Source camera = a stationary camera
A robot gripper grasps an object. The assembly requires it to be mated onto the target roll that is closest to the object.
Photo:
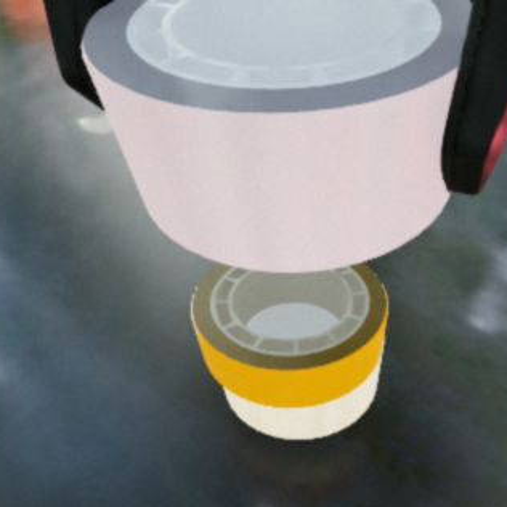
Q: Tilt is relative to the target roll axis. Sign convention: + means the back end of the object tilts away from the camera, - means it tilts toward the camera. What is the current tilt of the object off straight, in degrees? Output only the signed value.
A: -4
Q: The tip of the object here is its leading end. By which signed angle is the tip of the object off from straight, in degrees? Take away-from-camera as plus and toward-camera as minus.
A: +4°
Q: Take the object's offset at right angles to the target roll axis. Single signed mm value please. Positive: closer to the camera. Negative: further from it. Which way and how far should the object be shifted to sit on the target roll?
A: -10.2
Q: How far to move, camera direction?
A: 10.2 mm away from the camera.
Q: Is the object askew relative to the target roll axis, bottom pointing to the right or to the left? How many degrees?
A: 3° right
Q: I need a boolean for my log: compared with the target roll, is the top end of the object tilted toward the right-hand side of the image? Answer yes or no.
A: no
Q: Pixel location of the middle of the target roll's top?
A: (290, 297)
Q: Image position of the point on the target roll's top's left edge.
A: (189, 301)
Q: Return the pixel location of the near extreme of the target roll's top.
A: (294, 372)
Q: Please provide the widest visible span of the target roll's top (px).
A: 197
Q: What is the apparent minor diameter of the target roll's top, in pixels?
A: 131
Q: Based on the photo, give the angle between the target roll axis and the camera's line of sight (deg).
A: 50
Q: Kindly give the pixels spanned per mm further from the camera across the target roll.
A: 3.0
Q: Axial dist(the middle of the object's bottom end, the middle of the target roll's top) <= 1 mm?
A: No
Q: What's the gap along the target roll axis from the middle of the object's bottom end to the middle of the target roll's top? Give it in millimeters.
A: 31.6 mm
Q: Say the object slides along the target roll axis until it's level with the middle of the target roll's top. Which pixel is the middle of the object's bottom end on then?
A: (305, 329)
